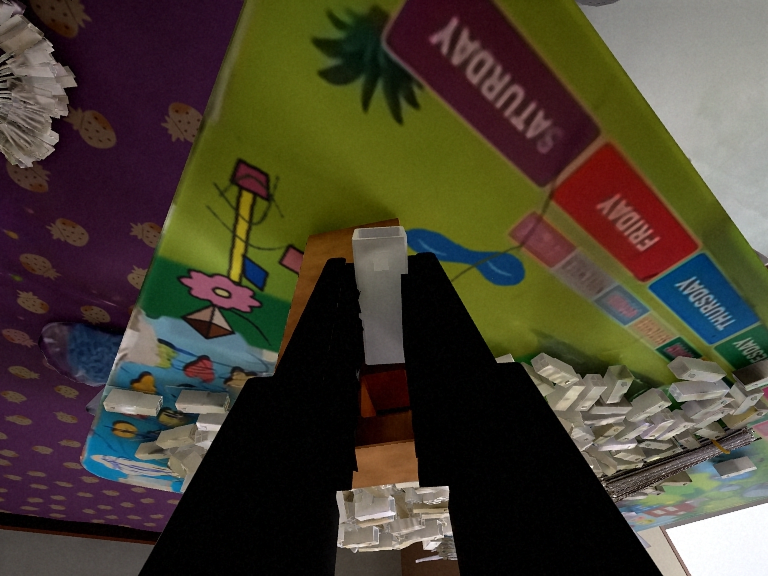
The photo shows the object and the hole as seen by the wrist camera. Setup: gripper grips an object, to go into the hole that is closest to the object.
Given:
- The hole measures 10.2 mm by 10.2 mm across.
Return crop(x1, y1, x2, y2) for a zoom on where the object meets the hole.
crop(220, 220, 560, 560)
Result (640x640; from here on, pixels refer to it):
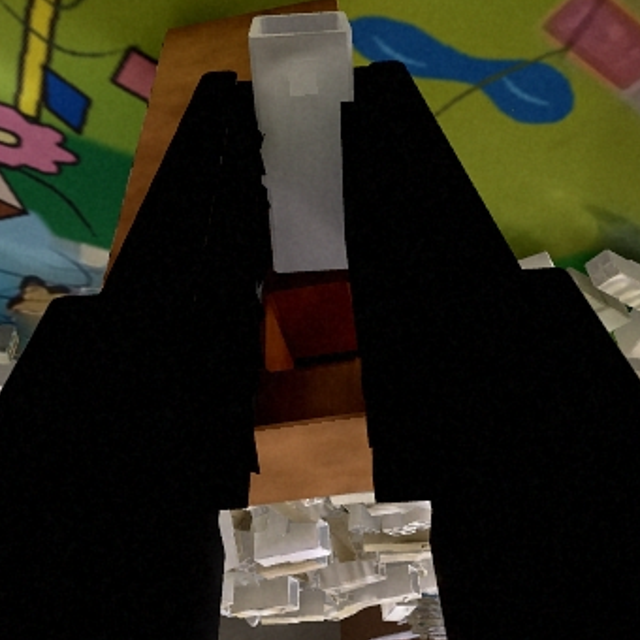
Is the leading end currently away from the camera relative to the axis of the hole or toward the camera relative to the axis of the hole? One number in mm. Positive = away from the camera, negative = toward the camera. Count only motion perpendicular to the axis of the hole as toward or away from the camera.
5.2
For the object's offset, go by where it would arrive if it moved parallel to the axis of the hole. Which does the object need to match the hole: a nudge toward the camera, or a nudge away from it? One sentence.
It needs a nudge toward the camera.
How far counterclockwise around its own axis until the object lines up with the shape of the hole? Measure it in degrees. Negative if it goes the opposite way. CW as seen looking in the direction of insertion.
-1
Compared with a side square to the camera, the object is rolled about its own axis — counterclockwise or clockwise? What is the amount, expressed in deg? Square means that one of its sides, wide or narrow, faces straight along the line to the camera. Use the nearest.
0 deg
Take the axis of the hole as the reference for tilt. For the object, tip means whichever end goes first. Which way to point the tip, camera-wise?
Away from the camera.
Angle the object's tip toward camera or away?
away
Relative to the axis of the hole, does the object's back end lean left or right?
right
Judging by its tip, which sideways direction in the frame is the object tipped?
Left
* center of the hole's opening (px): (309, 324)
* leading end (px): (313, 248)
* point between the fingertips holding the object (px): (306, 133)
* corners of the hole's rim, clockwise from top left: (266, 293), (349, 280), (359, 359), (265, 372)
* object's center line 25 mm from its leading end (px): (300, 33)
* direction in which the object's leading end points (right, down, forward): [0.06, 0.93, 0.37]
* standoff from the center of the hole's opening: 6.1 mm
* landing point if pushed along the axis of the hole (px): (322, 280)
